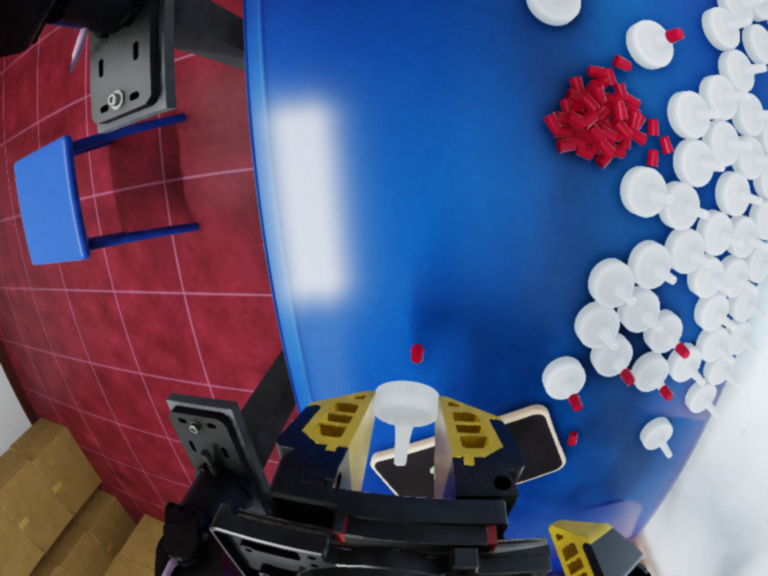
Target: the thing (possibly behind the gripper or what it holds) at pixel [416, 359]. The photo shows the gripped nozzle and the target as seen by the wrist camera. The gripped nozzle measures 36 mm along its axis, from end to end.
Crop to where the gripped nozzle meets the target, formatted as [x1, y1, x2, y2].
[330, 320, 460, 450]
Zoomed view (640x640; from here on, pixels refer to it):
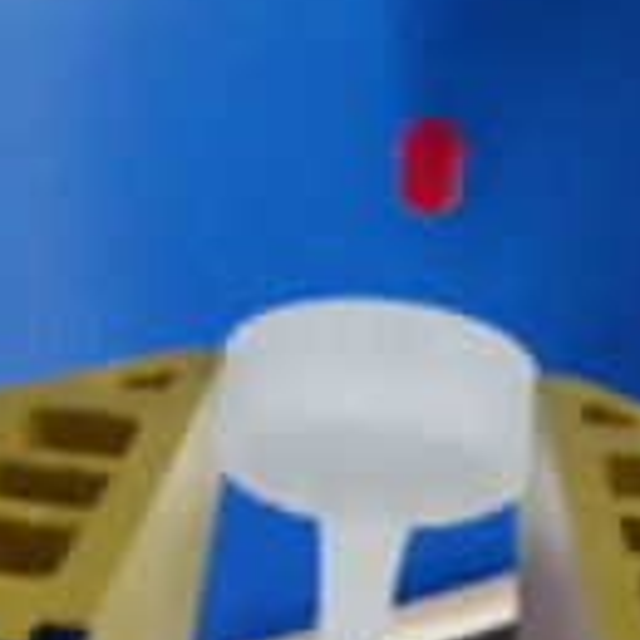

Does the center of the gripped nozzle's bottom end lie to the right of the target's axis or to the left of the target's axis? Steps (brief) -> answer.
Leading end at (380, 372), target at (427, 193)
Gap along the axis ≈ 35.1 mm
Pushed straight on, it lands at (400, 188)
Its miss has a component of 26.8 px to the left
Scale that way ≈ 8.5 px/mm
Offset = 26.8 / 8.5 = 3.2 mm
So: left

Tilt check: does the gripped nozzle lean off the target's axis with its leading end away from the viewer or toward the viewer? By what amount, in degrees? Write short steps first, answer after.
If it were straight, the gripped nozzle would be seen about 38° from end-on
It's seen about 65° from end-on
Its back end leans 65 - 38 = 27° away from the viewer, so its leading end points toward the viewer
So: 27° toward

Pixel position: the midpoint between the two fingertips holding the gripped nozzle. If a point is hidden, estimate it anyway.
(376, 406)

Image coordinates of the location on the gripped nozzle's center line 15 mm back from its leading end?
(365, 508)

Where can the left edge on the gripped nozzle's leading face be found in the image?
(222, 356)

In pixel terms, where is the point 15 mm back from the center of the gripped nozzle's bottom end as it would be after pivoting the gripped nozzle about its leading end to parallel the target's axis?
(369, 468)
